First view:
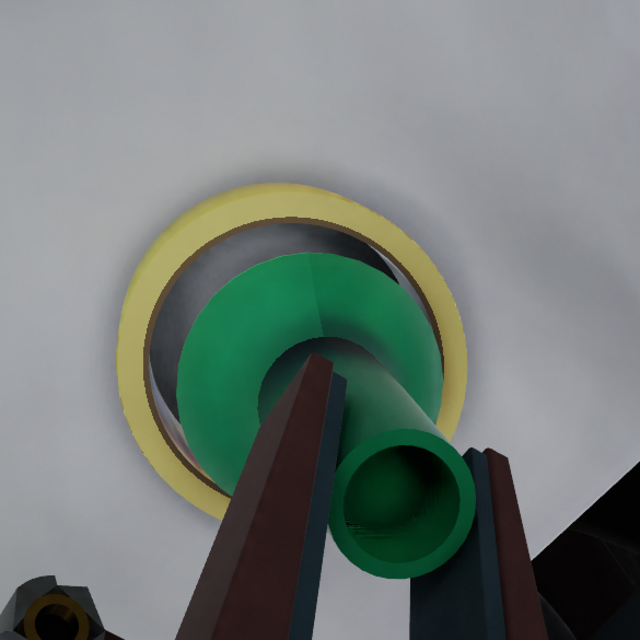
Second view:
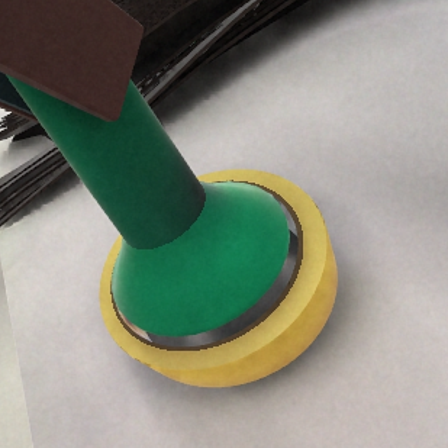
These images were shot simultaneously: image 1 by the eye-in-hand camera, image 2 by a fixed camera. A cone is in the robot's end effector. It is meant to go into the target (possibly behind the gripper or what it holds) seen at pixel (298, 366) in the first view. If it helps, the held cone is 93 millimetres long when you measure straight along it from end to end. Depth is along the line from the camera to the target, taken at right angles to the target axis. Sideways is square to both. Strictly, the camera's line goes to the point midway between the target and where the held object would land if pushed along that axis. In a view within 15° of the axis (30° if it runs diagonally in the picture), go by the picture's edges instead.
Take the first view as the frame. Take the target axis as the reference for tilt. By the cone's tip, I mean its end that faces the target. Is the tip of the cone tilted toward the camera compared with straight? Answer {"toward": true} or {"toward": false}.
{"toward": false}

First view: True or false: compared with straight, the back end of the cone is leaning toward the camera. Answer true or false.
true

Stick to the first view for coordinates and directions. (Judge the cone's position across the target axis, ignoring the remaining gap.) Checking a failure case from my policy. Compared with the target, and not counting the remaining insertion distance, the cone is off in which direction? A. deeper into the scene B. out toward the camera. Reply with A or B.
A

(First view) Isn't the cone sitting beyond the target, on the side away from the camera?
Yes

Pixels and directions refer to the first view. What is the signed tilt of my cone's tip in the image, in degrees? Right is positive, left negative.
-2°

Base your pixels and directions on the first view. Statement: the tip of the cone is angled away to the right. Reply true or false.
false

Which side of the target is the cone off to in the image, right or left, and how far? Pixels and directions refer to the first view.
Right, 0.6 mm

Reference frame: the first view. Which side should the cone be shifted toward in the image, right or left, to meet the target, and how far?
Left, 0.6 mm
